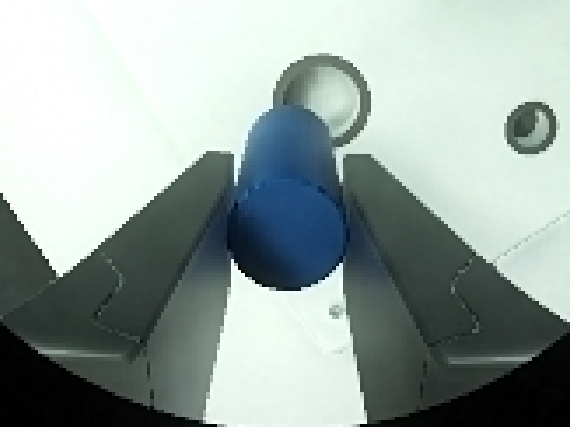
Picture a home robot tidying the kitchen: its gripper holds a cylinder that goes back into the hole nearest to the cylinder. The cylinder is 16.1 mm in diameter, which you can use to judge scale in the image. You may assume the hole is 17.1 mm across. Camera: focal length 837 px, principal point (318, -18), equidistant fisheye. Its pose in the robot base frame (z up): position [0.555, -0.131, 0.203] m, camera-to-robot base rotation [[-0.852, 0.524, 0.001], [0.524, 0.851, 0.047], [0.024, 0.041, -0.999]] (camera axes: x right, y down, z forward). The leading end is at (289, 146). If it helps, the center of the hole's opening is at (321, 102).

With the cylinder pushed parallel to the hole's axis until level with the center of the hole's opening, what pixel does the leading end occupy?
(290, 113)
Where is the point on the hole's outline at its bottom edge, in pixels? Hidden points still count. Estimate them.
(321, 140)
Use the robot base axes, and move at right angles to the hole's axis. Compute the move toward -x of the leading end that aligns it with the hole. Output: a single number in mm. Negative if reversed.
+7.1
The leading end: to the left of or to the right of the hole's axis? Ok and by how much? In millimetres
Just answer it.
left, 6.9 mm
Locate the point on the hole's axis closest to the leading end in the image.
(326, 134)
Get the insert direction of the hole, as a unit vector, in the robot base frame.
[0.00, 0.00, -1.00]
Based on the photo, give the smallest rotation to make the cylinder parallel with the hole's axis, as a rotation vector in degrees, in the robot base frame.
[0, 0, 0]
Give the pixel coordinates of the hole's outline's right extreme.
(360, 102)
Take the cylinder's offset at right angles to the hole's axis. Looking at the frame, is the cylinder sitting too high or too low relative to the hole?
Too low
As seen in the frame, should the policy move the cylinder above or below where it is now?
Above
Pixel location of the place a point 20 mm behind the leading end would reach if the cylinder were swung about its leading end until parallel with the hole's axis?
(288, 174)
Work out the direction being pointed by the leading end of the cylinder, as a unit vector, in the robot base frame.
[0.00, -0.01, -1.00]
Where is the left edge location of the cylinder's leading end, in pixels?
(246, 146)
